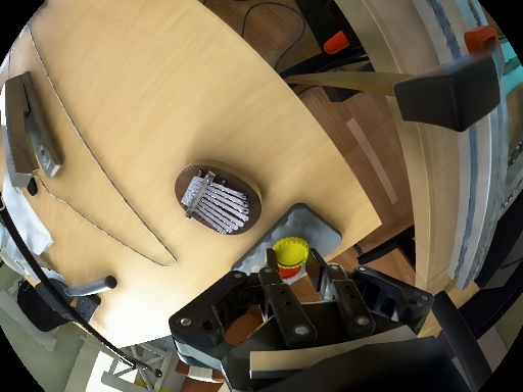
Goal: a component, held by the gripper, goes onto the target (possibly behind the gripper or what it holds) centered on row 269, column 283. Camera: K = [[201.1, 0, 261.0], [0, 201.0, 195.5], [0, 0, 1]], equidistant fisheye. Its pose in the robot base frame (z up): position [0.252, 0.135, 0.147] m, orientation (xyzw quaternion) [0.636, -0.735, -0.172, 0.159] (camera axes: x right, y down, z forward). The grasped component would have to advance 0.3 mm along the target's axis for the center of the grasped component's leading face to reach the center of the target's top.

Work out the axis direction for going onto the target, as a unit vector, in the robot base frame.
[0.00, 0.00, -1.00]
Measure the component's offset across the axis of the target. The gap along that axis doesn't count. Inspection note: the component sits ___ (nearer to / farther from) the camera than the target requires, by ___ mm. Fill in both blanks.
Nearer to, 22.2 mm
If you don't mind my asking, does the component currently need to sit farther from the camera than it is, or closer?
farther
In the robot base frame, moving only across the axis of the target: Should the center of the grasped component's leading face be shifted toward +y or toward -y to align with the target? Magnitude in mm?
7.1 mm +y
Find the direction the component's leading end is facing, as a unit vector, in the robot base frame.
[-0.01, 0.01, -1.00]
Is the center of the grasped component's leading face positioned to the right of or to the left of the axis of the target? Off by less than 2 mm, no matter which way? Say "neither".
Right
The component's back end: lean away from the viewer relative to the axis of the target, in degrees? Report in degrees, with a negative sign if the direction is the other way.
0
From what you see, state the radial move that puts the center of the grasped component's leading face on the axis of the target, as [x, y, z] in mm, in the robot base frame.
[-22.5, 7.1, 0.0]
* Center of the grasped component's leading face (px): (290, 251)
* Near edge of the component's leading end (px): (288, 236)
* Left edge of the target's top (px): (266, 272)
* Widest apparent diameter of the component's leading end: 38 px
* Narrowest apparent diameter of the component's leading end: 27 px
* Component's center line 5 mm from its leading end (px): (291, 255)
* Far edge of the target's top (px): (285, 280)
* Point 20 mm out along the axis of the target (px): (286, 286)
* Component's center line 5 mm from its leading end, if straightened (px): (291, 255)
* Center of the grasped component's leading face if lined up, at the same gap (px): (283, 269)
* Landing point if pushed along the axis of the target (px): (290, 251)
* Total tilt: 1°
